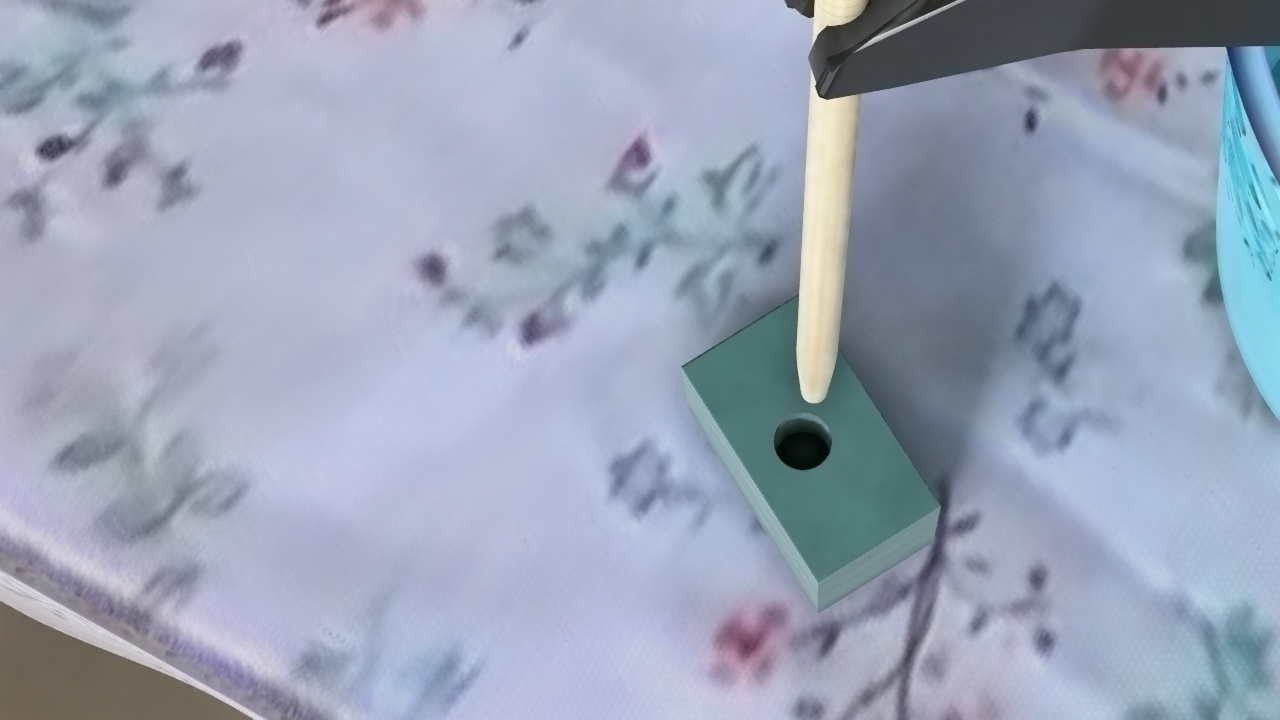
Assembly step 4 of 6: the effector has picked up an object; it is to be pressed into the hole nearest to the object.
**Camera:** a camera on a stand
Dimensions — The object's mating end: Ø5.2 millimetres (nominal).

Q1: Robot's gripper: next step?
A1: Tilt the object's rear end 4° toward the bottom of the picture, pivoting on its leading end. Shift the object 1.6 mm left and 6.1 mm toward the bottom of the picture. Then slide it straight in.

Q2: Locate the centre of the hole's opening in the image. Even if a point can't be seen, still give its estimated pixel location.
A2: (802, 441)

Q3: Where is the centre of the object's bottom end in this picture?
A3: (813, 392)

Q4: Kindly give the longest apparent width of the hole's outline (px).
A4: 58 px

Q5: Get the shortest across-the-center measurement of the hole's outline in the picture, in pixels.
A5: 57 px

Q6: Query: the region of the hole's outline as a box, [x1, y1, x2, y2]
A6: [773, 412, 831, 469]

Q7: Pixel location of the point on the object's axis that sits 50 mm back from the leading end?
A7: (820, 298)

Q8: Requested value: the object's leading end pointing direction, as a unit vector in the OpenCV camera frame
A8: [0.02, 0.25, 0.97]

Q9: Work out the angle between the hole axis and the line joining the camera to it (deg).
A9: 9°

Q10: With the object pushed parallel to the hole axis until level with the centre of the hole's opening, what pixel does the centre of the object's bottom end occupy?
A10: (813, 399)

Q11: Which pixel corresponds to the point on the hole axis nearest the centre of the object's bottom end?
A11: (802, 434)

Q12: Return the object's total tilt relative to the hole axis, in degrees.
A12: 4°
